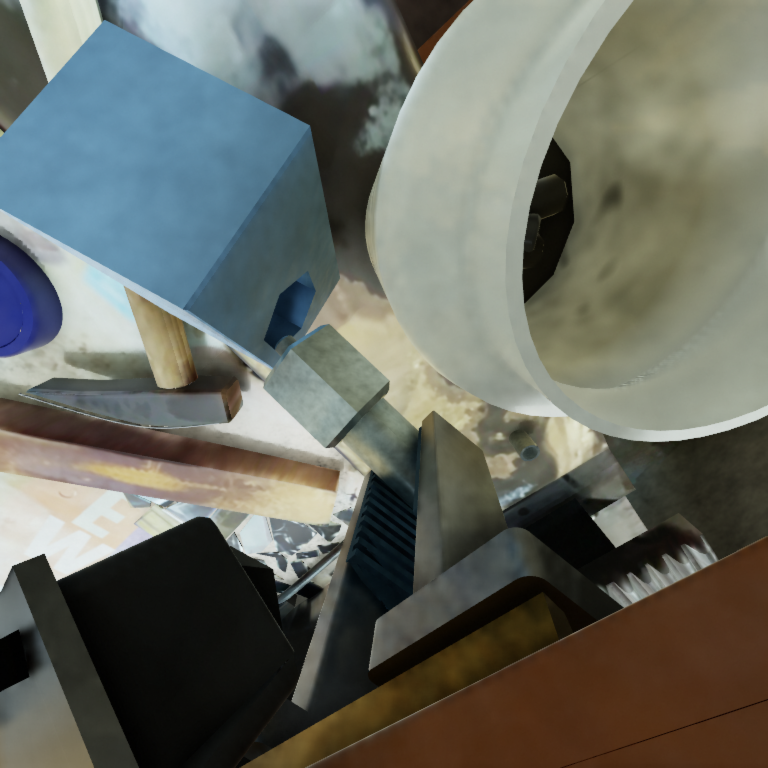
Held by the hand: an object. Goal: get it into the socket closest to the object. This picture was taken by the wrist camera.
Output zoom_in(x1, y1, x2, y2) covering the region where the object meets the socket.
zoom_in(60, 130, 450, 520)
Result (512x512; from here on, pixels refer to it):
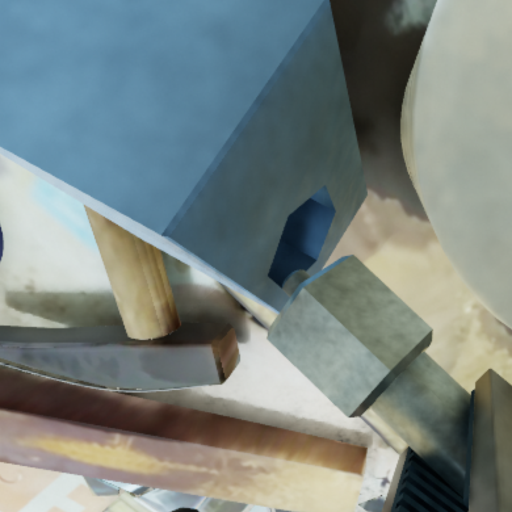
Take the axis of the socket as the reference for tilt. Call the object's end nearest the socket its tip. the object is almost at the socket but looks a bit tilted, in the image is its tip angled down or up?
its tip is angled up.
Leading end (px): (291, 278)
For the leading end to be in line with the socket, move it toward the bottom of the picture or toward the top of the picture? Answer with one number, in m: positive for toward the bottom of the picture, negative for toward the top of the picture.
-0.011
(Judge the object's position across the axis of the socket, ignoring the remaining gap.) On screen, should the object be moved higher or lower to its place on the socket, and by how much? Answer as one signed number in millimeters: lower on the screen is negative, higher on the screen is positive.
+11 mm
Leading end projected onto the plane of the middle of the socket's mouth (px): (267, 265)
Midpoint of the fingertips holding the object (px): (474, 441)
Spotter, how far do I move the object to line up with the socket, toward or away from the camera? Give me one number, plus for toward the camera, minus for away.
-15 mm
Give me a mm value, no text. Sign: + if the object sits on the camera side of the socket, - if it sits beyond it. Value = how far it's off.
15
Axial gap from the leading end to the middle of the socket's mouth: 0.008 m
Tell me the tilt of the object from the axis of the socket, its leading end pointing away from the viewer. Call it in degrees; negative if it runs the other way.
1
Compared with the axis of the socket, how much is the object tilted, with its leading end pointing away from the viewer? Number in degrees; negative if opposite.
1
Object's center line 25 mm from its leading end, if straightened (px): (371, 321)
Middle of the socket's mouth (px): (304, 241)
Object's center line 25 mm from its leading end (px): (357, 340)
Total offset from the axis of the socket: 0.019 m
